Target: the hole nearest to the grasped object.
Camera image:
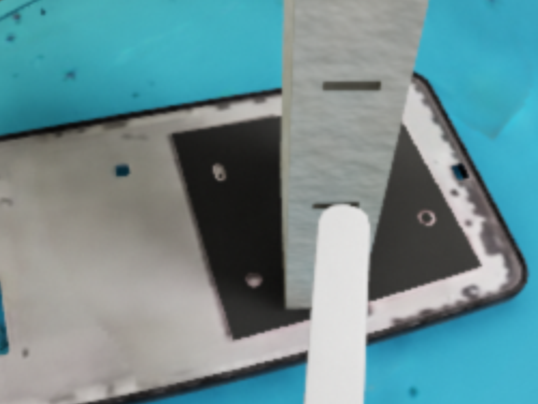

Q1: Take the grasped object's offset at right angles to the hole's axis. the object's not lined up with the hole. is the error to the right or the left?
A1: to the left

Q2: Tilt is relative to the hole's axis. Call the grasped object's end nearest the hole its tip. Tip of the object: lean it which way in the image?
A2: Left

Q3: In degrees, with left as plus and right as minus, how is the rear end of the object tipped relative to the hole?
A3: +7°

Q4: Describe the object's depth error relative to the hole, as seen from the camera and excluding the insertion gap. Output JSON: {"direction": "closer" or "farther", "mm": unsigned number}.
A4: {"direction": "farther", "mm": 9.0}

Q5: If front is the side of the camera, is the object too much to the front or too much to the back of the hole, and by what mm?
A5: Too much to the back, 9.0 mm.

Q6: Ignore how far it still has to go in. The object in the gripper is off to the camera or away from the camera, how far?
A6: Away from the camera, 9.0 mm.
